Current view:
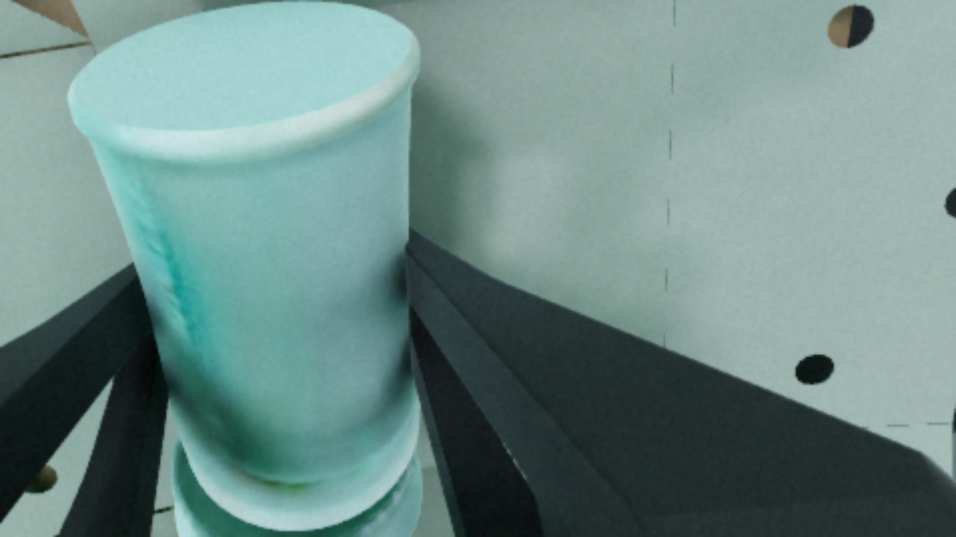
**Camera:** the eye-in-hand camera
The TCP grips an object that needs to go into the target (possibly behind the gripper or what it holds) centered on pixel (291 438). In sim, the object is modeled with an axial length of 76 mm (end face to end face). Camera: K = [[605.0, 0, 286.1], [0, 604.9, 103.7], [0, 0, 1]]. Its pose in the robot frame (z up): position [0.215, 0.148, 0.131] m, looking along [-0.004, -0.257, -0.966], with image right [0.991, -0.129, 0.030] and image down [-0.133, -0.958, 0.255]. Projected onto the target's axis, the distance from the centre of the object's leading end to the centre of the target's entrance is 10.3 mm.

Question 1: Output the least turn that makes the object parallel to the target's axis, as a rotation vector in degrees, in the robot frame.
[-11, 0, 0]
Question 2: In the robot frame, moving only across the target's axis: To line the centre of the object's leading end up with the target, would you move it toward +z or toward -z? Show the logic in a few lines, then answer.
Move to the right ≈ -2.8 mm, along [1.00, 0.00, -0.07]
Move further from the camera ≈ 3.1 mm, along [-0.07, 0.00, -1.00]
z: -2.8 × -0.07 + 3.1 × -1.0 = -2.9 mm
=> -z
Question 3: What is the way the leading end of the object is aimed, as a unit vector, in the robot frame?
[0.00, -0.98, -0.18]
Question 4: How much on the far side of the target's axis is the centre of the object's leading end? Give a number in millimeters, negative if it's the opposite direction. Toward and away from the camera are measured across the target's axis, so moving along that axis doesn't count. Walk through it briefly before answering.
Leading end at (300, 405), target at (291, 438)
Gap along the axis ≈ 10.3 mm
Pushed straight in, it lands at (306, 447)
Its miss has a component of 12.0 px nearer to the camera
Scale that way ≈ 3.84 px/mm
Offset = 12.0 / 3.84 = 3.1 mm
=> -3.1
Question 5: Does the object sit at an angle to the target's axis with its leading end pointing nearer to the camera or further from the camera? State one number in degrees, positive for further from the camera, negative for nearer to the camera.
+11
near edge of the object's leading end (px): (320, 528)
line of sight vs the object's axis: 38°
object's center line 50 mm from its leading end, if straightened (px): (265, 174)
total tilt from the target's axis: 11°
